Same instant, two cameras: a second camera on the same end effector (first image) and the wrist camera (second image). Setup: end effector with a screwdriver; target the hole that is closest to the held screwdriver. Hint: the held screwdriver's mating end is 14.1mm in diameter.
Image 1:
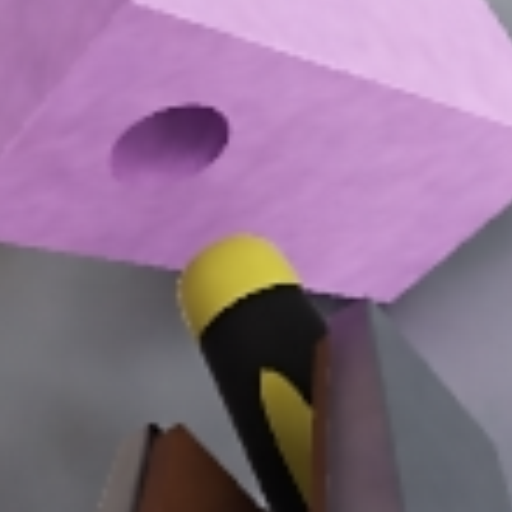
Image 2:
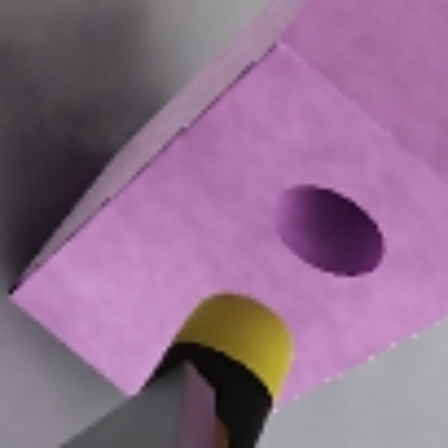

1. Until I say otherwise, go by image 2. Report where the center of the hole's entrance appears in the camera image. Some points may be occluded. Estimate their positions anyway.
[326, 231]
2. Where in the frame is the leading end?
[254, 313]
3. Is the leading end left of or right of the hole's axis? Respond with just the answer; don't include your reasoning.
Left
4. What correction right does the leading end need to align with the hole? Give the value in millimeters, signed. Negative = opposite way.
2.9
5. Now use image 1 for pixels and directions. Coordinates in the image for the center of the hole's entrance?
[169, 147]
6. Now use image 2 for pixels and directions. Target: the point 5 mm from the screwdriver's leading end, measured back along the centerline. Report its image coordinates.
[235, 347]
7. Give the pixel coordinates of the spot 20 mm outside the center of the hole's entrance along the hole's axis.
[259, 354]
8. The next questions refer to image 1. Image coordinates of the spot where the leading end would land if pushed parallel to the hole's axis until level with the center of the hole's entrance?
[177, 163]
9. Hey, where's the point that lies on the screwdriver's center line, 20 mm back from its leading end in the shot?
[298, 400]
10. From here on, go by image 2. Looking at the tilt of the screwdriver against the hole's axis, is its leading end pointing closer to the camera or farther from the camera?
Closer
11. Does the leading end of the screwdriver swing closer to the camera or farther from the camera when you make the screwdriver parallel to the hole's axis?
Farther
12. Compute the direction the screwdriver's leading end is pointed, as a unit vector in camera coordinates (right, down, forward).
[0.41, -0.66, 0.63]
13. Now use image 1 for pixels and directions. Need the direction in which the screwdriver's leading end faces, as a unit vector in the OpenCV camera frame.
[-0.42, -0.74, 0.52]
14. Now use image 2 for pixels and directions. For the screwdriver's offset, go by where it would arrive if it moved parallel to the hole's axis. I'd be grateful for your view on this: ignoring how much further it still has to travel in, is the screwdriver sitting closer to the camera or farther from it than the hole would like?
farther
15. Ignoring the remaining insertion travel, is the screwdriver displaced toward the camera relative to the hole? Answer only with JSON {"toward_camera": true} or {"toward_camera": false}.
{"toward_camera": false}
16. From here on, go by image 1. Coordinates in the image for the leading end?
[216, 256]
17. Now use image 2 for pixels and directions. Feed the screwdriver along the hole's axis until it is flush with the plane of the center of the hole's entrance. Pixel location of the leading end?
[301, 230]
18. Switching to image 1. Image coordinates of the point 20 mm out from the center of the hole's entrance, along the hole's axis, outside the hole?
[226, 283]
